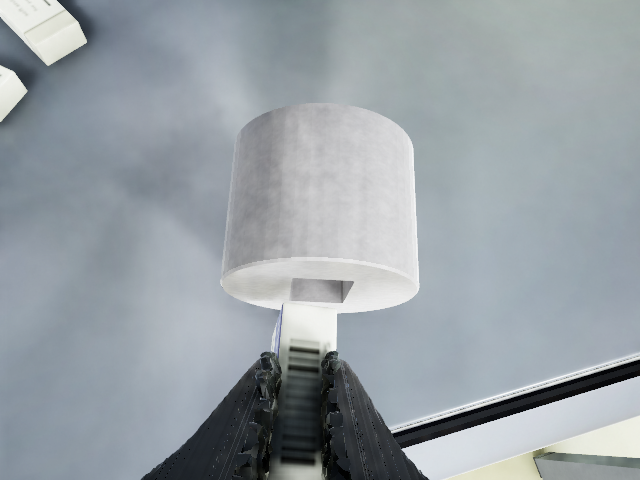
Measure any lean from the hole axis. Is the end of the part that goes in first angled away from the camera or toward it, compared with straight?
away
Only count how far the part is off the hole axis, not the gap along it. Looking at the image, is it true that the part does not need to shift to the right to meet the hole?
No
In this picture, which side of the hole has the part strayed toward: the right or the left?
It has strayed toward the left.
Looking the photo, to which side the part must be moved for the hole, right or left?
Right
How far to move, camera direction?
6.6 mm away from the camera.
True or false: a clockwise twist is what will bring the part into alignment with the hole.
False
